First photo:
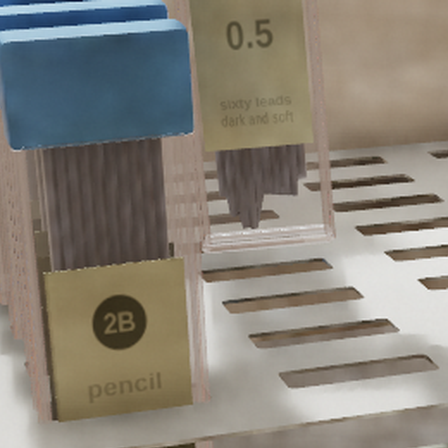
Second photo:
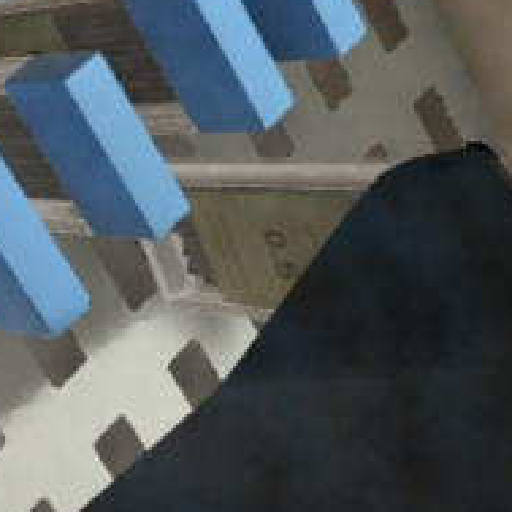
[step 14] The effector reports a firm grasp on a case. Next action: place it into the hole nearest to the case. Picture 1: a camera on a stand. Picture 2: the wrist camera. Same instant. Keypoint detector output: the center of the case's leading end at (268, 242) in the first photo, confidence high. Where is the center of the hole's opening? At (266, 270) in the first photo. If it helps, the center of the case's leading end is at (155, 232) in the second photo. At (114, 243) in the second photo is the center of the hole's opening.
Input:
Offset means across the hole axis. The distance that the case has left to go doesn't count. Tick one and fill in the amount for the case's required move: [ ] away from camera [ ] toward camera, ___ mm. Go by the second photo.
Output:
Toward camera, 4.2 mm
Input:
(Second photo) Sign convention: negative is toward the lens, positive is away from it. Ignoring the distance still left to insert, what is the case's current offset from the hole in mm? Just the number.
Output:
4.2
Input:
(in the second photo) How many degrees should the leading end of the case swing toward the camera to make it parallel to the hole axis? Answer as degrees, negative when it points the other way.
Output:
6
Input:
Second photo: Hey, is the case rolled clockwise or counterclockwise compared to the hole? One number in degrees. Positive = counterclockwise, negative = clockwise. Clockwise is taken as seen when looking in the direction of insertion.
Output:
-13
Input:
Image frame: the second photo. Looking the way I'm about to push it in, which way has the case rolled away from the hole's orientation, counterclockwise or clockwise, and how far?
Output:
Clockwise, 13°.
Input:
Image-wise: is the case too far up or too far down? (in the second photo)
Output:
Too far up
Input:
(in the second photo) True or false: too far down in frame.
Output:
False
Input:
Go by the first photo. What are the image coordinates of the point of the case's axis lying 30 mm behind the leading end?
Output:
(247, 24)
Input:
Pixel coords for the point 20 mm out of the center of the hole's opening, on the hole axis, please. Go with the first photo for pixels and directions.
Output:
(259, 122)
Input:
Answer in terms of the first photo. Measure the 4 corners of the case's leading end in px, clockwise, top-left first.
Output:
(201, 240), (333, 229), (336, 243), (201, 255)
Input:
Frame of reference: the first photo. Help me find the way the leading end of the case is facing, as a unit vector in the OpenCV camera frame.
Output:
[0.04, 0.90, 0.42]
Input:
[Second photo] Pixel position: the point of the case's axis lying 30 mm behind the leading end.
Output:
(302, 244)
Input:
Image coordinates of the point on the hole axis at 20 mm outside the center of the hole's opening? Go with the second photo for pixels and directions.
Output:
(219, 251)
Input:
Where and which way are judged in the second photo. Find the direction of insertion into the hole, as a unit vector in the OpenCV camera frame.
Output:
[-0.64, 0.04, 0.76]
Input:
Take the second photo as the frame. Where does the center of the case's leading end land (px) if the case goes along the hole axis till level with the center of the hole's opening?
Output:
(142, 231)
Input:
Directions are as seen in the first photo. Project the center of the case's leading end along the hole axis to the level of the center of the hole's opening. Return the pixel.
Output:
(269, 260)
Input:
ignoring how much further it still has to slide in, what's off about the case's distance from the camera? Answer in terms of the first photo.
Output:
it's too far
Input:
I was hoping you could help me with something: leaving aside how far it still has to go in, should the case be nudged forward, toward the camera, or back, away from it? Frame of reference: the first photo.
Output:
forward
